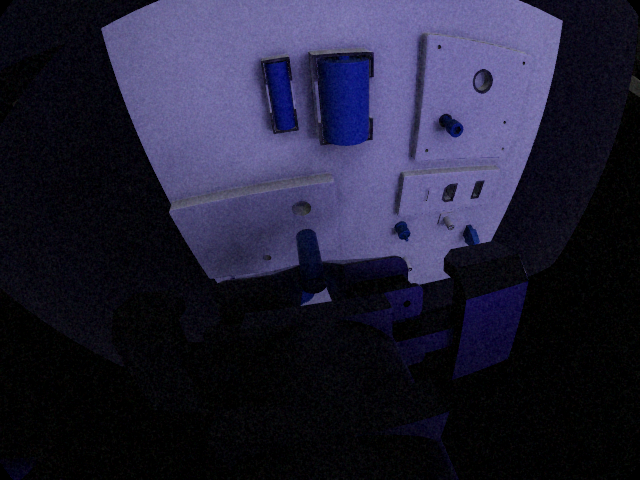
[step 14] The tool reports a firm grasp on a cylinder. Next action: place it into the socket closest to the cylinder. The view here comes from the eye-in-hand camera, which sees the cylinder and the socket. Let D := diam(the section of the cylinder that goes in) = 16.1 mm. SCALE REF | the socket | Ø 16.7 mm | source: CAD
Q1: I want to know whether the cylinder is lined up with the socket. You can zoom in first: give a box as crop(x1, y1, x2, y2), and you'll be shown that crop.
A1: crop(220, 170, 360, 310)
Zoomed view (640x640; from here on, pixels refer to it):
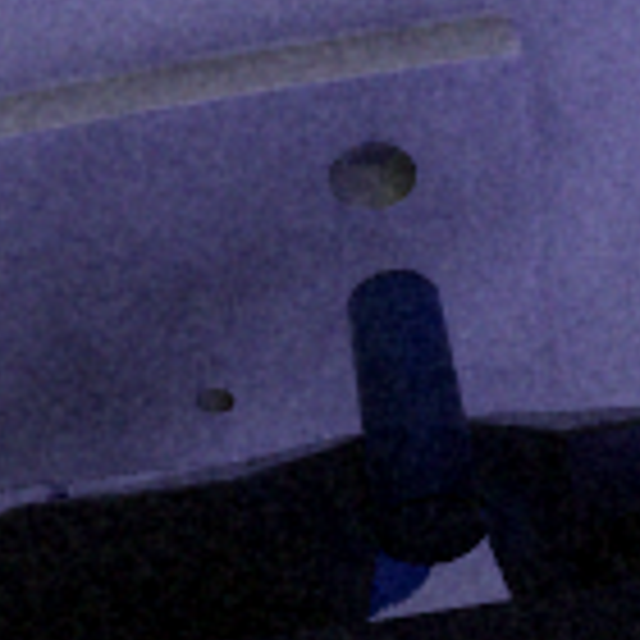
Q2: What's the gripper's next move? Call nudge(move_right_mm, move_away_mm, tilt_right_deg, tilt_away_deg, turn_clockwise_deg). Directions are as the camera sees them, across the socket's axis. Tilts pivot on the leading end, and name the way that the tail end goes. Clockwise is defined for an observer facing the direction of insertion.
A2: nudge(-0.8, 2.3, -1, 5, 0)
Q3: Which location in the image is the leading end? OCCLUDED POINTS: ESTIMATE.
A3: (393, 304)
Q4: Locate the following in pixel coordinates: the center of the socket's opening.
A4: (372, 177)
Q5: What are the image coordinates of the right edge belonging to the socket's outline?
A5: (416, 171)
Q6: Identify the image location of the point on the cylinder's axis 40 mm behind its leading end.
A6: (423, 483)
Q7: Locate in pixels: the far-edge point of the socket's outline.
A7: (376, 210)
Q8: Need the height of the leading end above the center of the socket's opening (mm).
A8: 36.3 mm
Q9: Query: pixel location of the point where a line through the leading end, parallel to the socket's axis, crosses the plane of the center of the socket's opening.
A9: (375, 168)
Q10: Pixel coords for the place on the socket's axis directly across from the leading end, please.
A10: (390, 314)
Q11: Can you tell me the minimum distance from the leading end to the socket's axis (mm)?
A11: 2.4 mm
